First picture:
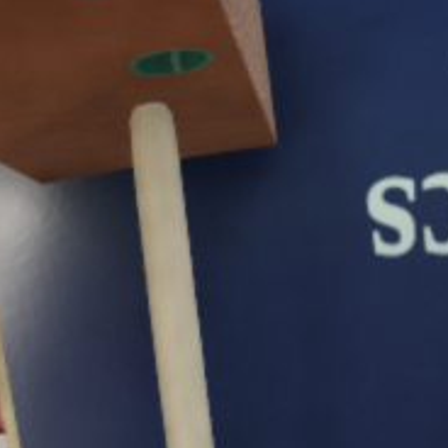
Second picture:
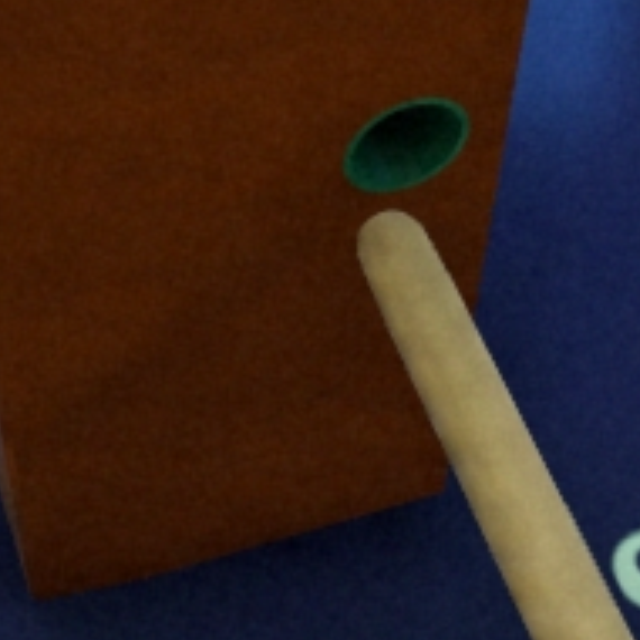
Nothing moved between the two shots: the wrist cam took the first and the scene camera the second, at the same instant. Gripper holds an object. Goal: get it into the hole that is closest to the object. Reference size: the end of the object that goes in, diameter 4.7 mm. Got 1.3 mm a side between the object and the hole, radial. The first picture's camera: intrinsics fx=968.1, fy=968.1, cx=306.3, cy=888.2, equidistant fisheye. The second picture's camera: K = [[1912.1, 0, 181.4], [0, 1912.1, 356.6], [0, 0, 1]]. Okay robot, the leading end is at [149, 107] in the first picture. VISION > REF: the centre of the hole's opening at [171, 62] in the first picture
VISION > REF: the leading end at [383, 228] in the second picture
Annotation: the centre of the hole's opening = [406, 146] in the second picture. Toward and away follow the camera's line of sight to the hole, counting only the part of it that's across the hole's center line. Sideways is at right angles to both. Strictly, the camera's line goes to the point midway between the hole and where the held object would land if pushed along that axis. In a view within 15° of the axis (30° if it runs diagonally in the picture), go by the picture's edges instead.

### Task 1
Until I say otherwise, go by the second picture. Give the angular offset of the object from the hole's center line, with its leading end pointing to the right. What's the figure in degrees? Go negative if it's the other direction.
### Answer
0
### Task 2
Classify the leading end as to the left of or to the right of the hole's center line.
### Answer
Left
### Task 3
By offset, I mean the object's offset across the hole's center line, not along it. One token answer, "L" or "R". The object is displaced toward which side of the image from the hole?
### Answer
L
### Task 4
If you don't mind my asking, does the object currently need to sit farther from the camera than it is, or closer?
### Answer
closer
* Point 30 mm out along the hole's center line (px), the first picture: [204, 328]
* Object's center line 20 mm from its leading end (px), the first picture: [169, 281]
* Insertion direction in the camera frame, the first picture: [-0.11, -0.86, -0.50]
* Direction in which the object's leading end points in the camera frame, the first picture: [-0.10, -0.87, -0.49]
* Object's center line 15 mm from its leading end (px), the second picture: [475, 420]
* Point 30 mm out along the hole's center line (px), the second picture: [610, 547]
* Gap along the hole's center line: 0.42 cm
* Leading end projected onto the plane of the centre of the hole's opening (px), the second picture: [359, 178]
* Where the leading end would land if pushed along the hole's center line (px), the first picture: [145, 72]
